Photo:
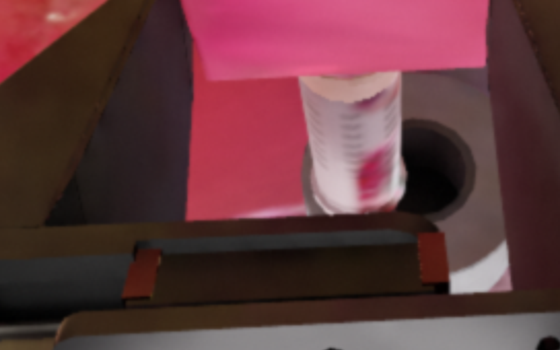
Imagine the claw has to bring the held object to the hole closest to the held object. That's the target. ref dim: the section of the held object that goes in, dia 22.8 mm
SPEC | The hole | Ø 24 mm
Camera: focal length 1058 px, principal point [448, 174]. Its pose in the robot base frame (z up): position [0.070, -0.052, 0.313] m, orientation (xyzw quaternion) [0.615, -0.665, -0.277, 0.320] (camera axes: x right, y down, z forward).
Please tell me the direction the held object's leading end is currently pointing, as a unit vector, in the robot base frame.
[-0.96, 0.05, -0.26]

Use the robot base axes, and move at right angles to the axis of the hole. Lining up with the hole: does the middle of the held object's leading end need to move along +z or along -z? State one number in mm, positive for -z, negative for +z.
2.6

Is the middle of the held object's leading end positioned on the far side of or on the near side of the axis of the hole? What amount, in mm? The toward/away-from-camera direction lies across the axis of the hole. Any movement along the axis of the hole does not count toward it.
3.2 mm to the near side

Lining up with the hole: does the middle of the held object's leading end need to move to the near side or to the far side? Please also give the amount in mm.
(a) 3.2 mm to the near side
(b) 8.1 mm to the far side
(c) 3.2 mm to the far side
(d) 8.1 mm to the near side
c

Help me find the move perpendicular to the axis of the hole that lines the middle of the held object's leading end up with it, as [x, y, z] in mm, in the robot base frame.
[-0.3, -14.5, -2.6]
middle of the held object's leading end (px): [359, 181]
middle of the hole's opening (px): [417, 170]
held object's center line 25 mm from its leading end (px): [354, 134]
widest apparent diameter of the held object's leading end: 95 px
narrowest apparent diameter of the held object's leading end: 85 px
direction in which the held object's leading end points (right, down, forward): [-0.04, 0.43, 0.90]
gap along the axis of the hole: 1.2 mm
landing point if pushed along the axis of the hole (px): [359, 183]
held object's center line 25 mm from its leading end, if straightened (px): [355, 133]
